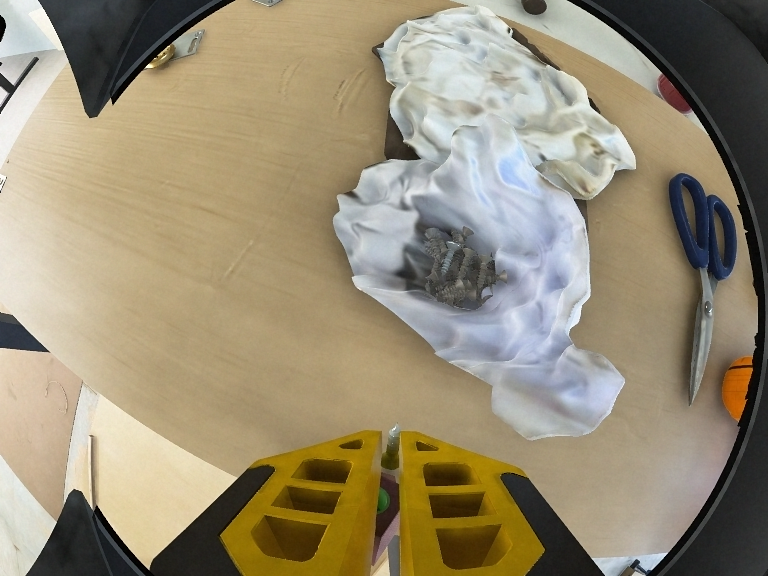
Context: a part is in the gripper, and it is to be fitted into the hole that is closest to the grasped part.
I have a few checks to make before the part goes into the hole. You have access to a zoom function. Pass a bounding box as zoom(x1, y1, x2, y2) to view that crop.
zoom(310, 380, 450, 520)
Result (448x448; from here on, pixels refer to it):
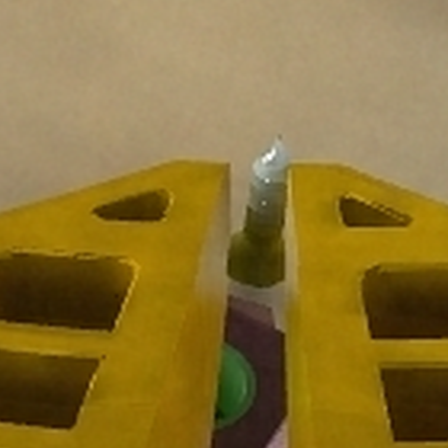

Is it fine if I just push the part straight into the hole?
Not yet. Move the part 4 mm to the left and 3 mm nearer to the camera. Then slide it straight in.

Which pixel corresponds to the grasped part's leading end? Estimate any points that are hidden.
(256, 264)

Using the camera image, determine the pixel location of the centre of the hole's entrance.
(191, 381)

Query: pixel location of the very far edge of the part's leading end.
(261, 237)

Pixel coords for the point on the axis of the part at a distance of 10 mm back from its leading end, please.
(270, 189)

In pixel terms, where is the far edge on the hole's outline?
(200, 341)

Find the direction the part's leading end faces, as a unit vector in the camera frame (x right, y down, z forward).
[-0.11, 0.94, 0.32]

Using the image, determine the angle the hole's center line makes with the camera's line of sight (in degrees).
37

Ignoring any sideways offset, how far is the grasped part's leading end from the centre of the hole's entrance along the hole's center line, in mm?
16 mm

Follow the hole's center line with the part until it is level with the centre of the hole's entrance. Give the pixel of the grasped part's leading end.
(234, 366)
